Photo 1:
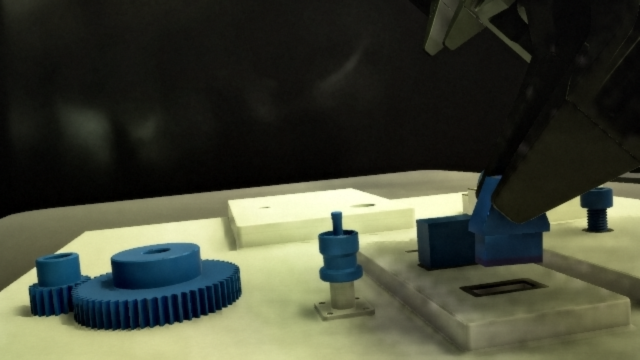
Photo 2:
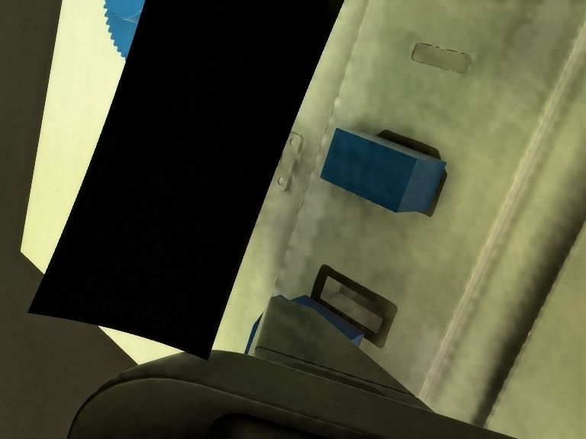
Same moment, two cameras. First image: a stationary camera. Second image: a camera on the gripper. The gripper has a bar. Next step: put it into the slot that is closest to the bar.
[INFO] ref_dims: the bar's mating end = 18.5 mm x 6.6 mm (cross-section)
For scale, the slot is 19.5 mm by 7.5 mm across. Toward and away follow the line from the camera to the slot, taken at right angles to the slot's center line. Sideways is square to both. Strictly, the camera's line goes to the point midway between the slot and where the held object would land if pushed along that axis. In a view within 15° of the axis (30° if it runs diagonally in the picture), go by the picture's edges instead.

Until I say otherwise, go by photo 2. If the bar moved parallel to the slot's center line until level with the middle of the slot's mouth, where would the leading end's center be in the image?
(347, 317)
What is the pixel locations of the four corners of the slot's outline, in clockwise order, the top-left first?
(326, 274), (386, 310), (376, 335), (317, 298)
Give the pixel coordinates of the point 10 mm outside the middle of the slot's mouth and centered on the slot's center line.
(329, 311)
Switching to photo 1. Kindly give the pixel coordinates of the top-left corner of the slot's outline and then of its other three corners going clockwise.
(468, 288), (524, 280), (537, 286), (479, 294)
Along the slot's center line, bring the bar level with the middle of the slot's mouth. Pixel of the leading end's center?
(510, 289)
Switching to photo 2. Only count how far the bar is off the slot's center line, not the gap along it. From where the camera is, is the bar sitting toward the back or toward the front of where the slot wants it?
back
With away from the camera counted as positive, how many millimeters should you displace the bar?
-2.3 mm
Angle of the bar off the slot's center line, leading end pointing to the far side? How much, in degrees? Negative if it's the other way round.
0
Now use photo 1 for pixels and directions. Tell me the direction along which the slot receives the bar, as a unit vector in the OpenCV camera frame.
[0.08, 0.99, 0.08]
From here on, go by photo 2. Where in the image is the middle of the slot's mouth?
(350, 304)
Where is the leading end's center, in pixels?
(329, 323)
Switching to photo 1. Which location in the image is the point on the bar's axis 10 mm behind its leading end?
(508, 229)
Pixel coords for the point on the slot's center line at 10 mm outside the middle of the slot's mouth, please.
(500, 255)
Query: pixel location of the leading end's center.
(508, 262)
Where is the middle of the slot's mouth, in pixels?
(502, 287)
